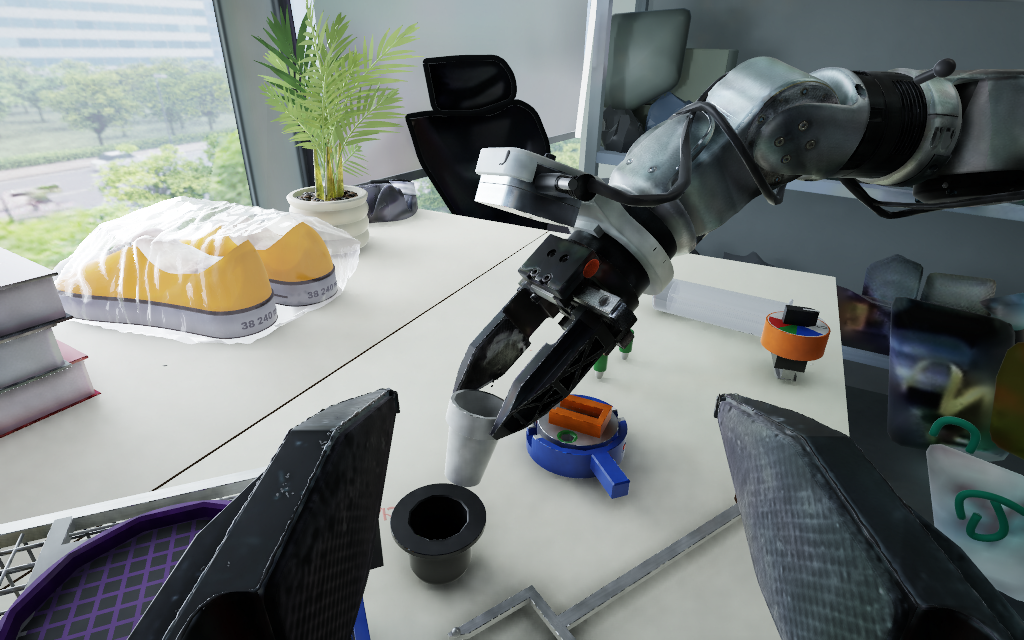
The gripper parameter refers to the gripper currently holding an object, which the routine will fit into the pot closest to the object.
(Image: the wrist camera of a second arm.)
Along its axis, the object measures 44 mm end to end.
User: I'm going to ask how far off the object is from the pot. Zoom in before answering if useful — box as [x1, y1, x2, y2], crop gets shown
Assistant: [390, 400, 620, 630]
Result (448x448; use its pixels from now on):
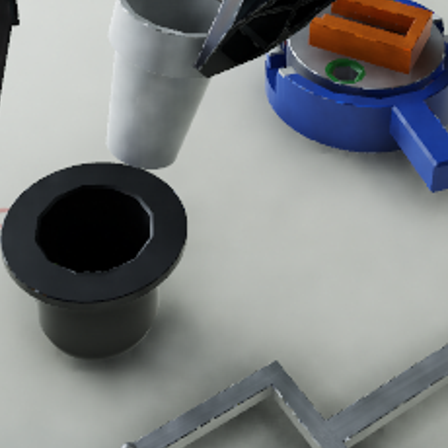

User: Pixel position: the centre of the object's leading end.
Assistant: (141, 148)

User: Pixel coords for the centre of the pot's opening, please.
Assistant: (94, 226)

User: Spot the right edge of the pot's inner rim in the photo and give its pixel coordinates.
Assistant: (151, 222)

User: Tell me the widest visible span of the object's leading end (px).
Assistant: 73

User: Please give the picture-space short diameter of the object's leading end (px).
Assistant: 40

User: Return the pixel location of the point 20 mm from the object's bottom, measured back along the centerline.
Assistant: (158, 85)

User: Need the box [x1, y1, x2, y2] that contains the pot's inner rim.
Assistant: [37, 185, 150, 270]

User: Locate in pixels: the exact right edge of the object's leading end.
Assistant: (177, 153)

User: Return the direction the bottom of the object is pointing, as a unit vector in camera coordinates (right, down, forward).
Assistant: [-0.25, 0.93, 0.27]

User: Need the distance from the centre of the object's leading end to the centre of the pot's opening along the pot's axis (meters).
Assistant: 0.013

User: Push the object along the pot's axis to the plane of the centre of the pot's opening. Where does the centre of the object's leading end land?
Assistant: (142, 184)

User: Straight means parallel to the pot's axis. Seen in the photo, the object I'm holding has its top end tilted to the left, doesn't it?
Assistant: No

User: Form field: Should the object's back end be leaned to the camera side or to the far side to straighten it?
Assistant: The back end should be leaned 8° to the camera side.

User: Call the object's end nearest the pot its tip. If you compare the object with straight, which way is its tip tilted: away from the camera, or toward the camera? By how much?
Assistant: Toward the camera, 8 degrees

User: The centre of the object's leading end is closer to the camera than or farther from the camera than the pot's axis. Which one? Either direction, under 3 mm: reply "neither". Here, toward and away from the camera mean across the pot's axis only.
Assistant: Farther

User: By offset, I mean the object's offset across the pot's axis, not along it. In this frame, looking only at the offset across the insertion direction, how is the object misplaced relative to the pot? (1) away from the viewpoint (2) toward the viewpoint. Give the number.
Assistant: 1

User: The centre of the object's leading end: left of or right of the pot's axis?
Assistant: Right

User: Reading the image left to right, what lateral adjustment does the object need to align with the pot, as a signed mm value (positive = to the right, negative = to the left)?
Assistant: -13 mm
